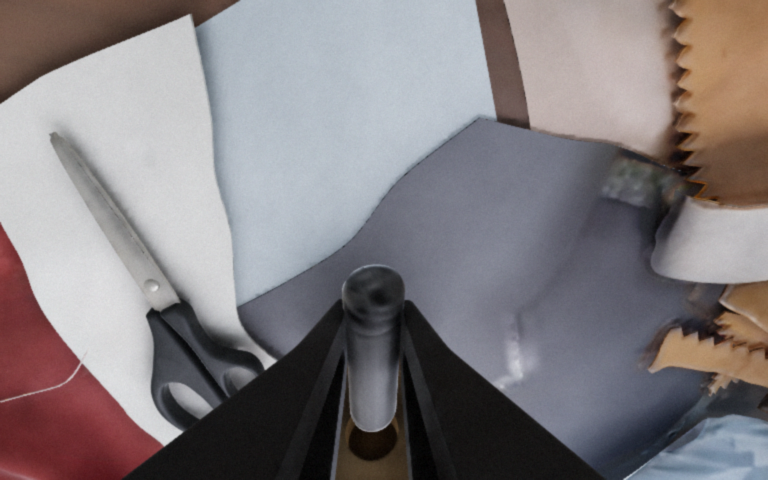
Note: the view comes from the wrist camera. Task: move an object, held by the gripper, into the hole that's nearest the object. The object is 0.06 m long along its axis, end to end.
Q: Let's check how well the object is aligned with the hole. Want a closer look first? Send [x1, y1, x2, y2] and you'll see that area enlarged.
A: [230, 250, 460, 480]
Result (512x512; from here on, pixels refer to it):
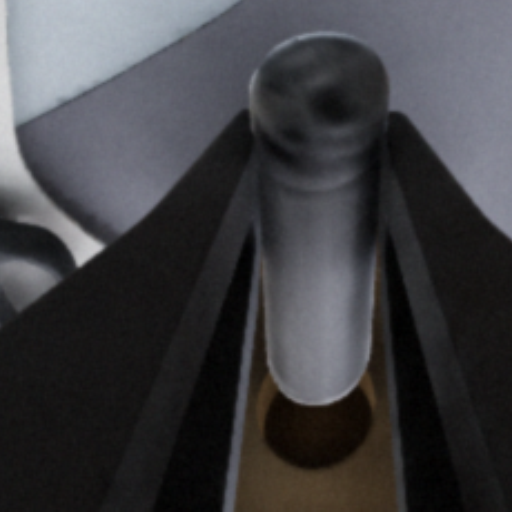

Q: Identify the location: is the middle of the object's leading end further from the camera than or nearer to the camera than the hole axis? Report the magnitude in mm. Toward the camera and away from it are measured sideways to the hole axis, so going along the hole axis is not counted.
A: Further, 4 mm

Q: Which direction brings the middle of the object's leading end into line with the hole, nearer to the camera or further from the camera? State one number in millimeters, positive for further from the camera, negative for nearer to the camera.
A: -4

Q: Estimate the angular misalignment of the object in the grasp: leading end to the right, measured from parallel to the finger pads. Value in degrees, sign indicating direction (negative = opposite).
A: 0

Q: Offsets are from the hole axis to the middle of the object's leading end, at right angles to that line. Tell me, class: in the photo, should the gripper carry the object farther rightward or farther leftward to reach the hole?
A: It should carry it farther leftward.

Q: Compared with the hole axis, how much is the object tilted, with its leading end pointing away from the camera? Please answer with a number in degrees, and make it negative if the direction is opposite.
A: -16
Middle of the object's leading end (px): (317, 367)
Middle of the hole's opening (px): (316, 402)
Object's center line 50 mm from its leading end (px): (315, 126)
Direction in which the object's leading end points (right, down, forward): [-0.01, 0.86, 0.51]
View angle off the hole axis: 16°
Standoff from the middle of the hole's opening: 5 mm
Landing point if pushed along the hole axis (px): (318, 378)
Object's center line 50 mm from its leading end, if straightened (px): (302, 221)
